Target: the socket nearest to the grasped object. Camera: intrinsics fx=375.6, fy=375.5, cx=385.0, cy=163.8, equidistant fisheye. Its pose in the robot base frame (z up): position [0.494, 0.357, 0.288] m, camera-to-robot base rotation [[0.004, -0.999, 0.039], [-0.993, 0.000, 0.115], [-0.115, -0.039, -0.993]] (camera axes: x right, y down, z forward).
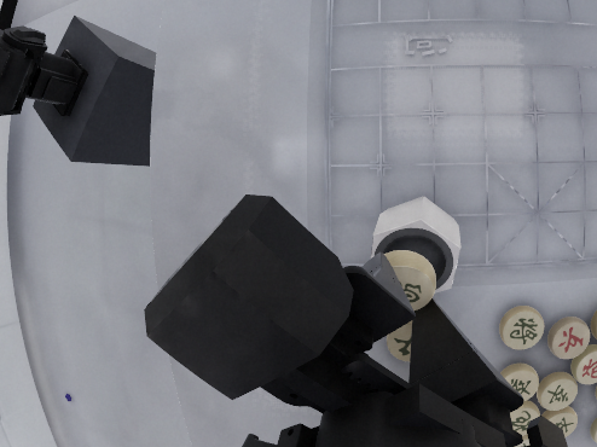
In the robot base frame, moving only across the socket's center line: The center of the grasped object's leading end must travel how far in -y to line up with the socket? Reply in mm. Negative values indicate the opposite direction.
+5
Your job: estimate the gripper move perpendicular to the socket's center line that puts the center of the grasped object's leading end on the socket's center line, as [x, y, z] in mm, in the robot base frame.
[-2.8, -4.7, -0.9]
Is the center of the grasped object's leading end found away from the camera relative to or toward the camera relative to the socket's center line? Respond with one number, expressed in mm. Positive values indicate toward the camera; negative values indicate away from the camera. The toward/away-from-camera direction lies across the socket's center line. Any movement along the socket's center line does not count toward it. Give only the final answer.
+2
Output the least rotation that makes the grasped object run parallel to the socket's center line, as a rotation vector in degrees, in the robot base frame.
[-1, 6, -1]
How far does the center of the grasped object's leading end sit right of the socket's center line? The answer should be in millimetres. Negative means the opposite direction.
-5
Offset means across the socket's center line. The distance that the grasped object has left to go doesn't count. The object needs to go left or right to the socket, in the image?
Right
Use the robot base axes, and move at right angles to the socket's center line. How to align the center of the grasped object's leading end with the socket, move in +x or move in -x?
-x
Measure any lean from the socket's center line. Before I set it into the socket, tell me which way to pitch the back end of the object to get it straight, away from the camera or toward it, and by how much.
Toward the camera by 6°
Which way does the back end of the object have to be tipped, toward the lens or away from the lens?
Toward the lens
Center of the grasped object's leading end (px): x=402, y=274
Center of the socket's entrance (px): x=413, y=263
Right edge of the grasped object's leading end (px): x=434, y=277
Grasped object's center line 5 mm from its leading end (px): x=402, y=280
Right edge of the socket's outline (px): x=445, y=267
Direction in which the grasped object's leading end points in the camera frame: [0.10, -0.39, 0.91]
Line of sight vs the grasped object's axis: 40 deg
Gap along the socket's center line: 16 mm
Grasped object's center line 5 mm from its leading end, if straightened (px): x=402, y=279
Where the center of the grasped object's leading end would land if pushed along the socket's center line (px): x=405, y=258
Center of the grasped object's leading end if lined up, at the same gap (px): x=411, y=278
